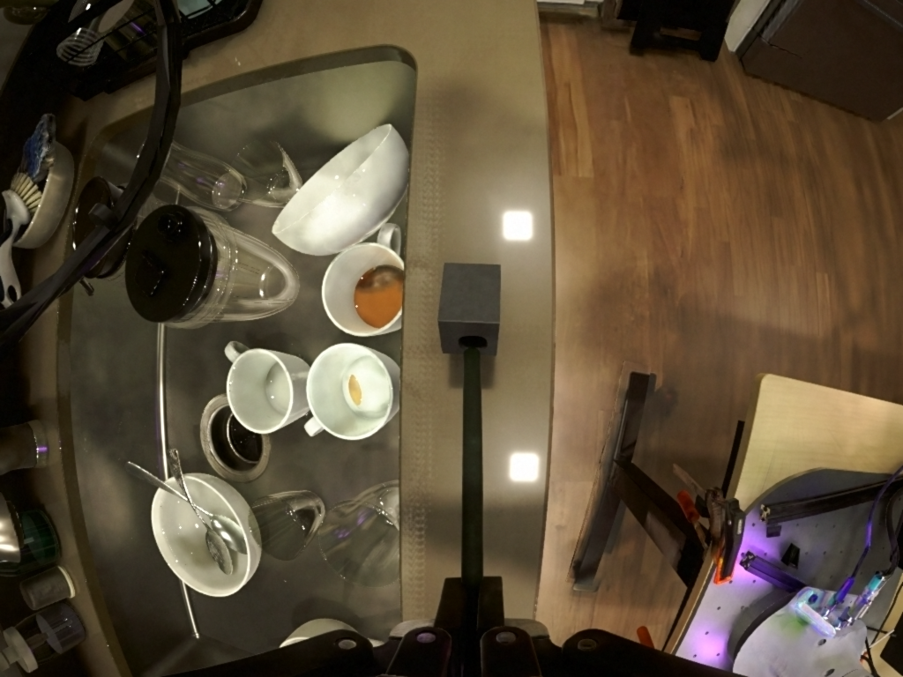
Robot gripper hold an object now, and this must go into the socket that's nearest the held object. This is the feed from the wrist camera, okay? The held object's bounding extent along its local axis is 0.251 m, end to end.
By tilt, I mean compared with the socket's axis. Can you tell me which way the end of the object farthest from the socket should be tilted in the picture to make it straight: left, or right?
Left

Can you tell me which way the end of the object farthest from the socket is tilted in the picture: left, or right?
Right

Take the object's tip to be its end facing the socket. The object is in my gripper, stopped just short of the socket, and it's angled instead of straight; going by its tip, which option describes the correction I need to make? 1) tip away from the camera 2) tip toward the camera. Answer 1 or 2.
2

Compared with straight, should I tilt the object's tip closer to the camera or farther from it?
Closer to the camera.

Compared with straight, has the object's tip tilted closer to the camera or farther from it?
Farther from the camera.

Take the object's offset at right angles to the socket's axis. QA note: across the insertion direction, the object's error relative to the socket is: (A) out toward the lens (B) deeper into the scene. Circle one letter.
B

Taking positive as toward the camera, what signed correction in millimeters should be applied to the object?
+3 mm

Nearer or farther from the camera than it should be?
farther
